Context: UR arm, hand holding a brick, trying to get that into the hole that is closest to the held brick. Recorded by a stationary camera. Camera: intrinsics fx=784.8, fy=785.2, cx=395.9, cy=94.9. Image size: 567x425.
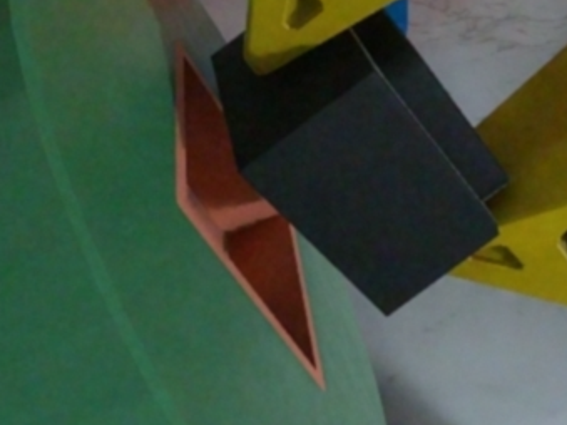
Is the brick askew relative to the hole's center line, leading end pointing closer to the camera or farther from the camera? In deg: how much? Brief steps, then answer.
If it were straight, the brick would be seen about 80° from end-on
It's seen about 78° from end-on
Its back end leans 80 - 78 = 2° closer to the camera, so its leading end points farther from the camera
So: Farther, 2 degrees

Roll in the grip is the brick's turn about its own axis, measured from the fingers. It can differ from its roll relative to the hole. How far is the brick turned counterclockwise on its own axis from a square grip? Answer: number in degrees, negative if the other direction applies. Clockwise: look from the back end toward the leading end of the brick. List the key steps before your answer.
Across its leading end, its midline runs from (221, 106) to (357, 245)
Square in the fingers, that would run from (219, 97) to (361, 256)
So it's rolled about 10° counterclockwise
So: 10

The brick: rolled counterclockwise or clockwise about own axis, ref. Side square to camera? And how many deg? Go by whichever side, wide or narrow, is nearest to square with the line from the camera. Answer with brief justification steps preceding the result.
Across its leading end, its midline runs from (221, 106) to (357, 245)
Square to the camera, that would run from (226, 89) to (362, 273)
So it's rolled about 33° counterclockwise
So: Counterclockwise, 33 degrees

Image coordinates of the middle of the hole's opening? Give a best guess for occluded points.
(247, 206)

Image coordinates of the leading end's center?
(294, 181)

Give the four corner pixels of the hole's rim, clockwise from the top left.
(183, 53), (286, 209), (317, 372), (186, 203)

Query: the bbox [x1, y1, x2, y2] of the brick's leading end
[209, 55, 387, 319]

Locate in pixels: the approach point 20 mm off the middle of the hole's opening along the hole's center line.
(378, 144)

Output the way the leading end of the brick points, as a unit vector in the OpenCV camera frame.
[-0.80, 0.60, 0.04]

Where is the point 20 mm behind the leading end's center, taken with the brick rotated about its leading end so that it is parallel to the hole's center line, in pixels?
(426, 119)

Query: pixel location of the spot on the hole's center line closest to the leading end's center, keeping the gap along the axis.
(295, 184)

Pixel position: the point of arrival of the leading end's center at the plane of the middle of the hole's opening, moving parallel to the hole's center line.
(246, 204)
